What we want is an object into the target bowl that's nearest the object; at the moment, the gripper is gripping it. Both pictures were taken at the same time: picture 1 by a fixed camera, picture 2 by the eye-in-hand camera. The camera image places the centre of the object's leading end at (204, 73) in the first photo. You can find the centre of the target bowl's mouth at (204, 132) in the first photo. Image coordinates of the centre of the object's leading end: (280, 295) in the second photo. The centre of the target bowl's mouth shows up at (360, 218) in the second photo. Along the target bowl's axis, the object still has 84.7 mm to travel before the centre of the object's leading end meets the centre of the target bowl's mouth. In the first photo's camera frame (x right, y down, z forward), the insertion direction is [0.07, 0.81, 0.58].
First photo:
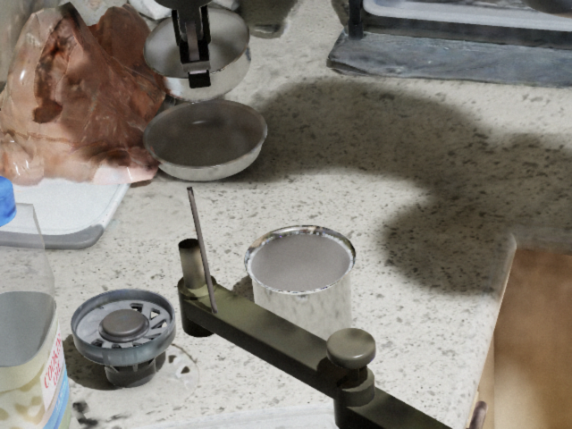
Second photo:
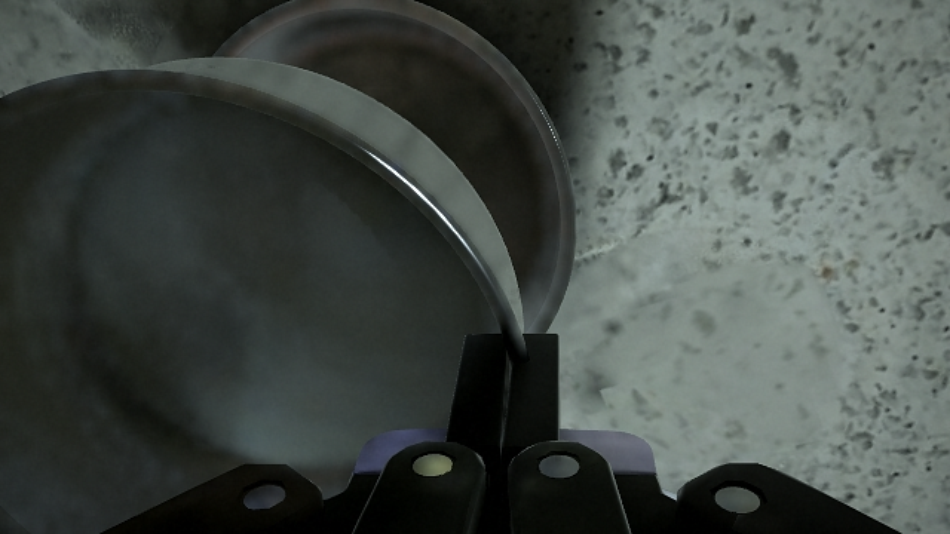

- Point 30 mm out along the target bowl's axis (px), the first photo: (202, 108)
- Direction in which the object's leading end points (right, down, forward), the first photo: [0.17, 0.70, 0.69]
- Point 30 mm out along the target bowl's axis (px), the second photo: (317, 246)
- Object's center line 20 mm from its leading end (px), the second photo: (245, 343)
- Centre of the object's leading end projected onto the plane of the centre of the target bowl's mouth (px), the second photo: (414, 199)
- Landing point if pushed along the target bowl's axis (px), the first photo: (211, 140)
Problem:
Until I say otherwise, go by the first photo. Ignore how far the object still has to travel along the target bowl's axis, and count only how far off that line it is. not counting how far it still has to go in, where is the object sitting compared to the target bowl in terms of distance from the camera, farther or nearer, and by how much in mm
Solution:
nearer, 18.2 mm
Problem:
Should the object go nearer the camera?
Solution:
No
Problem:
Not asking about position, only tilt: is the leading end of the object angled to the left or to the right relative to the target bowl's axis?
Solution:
Right
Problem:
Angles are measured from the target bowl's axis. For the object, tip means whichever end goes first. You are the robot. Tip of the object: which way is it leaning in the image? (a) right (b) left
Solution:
a
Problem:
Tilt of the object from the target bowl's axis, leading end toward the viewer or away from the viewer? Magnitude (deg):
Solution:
Away, 8°
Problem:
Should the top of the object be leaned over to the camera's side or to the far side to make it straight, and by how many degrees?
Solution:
To the far side, 8 degrees.
